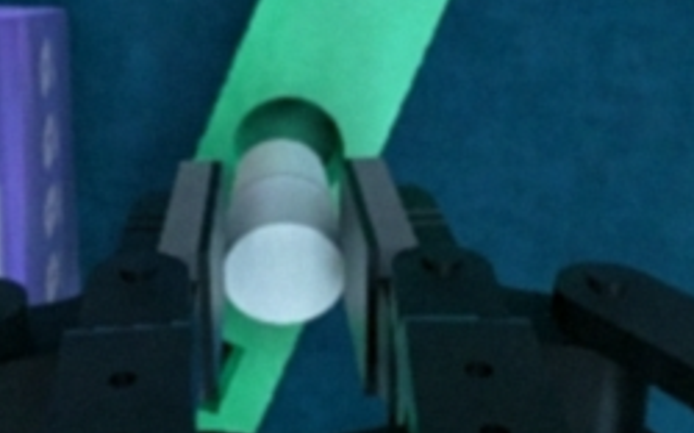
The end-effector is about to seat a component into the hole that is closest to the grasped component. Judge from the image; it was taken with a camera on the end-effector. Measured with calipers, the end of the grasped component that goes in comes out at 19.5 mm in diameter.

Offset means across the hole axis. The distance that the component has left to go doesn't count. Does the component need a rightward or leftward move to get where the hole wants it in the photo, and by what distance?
Rightward, 1.6 mm
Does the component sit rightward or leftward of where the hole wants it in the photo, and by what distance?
Leftward, 1.6 mm
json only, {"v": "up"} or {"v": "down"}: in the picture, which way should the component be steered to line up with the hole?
{"v": "up"}
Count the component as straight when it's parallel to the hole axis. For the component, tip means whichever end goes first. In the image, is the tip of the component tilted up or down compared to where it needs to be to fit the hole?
up
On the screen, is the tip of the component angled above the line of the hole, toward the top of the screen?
Yes
